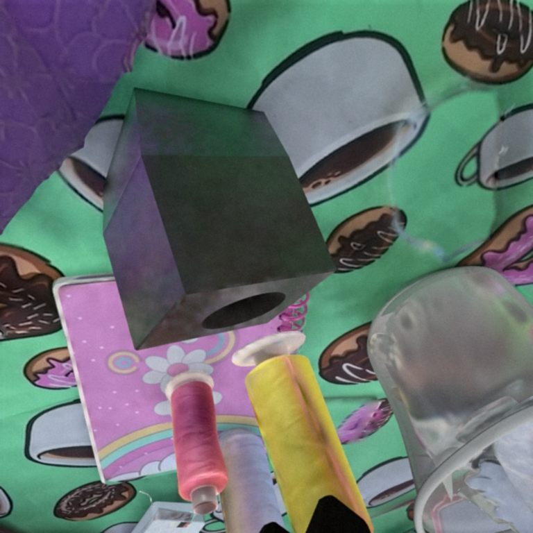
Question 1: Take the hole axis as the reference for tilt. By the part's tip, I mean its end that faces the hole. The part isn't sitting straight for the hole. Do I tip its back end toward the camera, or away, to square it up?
Away

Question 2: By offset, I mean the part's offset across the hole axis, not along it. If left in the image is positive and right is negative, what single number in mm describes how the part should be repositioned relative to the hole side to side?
+3 mm

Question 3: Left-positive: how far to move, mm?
3 mm

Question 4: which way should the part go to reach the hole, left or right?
left
